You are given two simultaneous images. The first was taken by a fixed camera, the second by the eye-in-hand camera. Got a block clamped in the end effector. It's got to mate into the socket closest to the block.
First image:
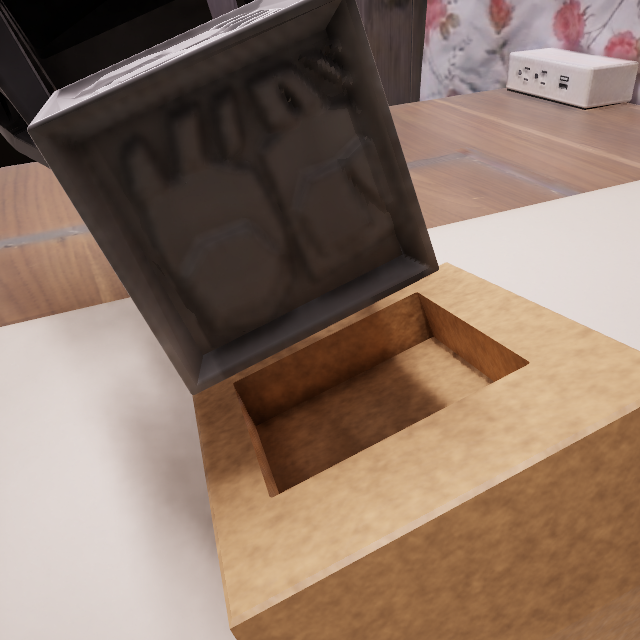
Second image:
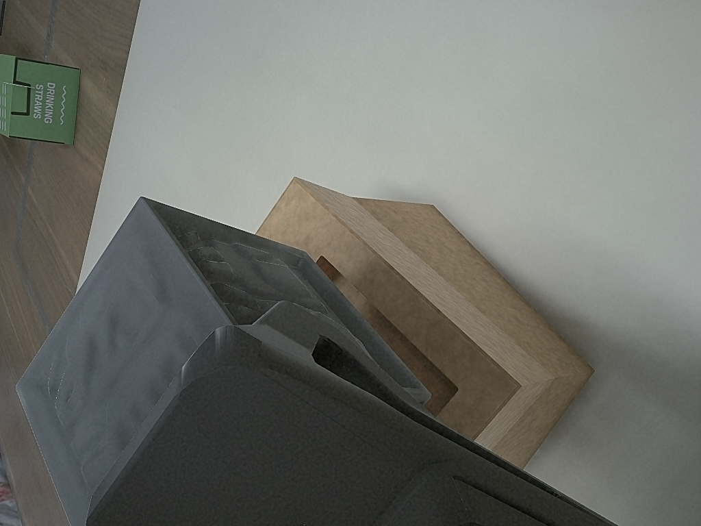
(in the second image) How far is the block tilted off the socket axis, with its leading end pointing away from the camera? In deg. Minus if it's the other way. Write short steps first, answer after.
If it were straight, the block would be seen about 34° from end-on
It's seen about 39° from end-on
Its rear end leans 39 - 34 = 5° away from the camera, so its leading end points toward the camera
So: -5
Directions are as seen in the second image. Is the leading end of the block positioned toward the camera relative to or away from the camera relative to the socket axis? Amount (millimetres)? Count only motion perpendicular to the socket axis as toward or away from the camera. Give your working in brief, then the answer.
The second image: leading end at [300, 396], socket at [327, 391]
The first image: leading end at [284, 282], socket at [358, 374]
Let g be the gap along the axis, d the offset away from the second image's camera, and s the offset downward in the second image
s ≈ 0.1 mm
In the second image it looks 7.0 mm out along the axis: 0.53 g + 0.85 d = 7.0
In the first image it looks 25.7 mm out along the axis: 0.89 g - 0.24 d + 0.39 s = 25.7
Solving: g = 26.6 mm, d = -8.3 mm
So: 8.3 mm toward
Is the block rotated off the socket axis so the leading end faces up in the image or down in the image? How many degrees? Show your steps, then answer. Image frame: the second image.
Leading end at [300, 396]
50 mm back along its center line: [136, 386]
If it were straight, that would be at [151, 417]
The difference has a component of 32.9 px up in the image
At about 5.33 px/mm, that's 32.9 / 5.33 = 6.2 mm
Its rear end leans asin(6.2 / 50) = 7° that way, so its leading end points down in the image
So: 7° down
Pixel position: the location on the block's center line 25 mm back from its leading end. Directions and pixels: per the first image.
[239, 184]
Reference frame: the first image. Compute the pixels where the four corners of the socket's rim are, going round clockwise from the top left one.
[232, 383], [417, 291], [531, 362], [270, 498]
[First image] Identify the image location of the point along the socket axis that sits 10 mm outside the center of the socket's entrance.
[343, 339]
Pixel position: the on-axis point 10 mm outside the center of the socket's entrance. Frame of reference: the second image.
[309, 394]
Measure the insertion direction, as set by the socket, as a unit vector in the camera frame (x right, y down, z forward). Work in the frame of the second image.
[0.50, 0.09, 0.86]
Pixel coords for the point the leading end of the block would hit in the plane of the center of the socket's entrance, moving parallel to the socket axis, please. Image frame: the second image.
[352, 388]
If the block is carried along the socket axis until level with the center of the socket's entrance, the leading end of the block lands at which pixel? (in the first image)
[328, 378]
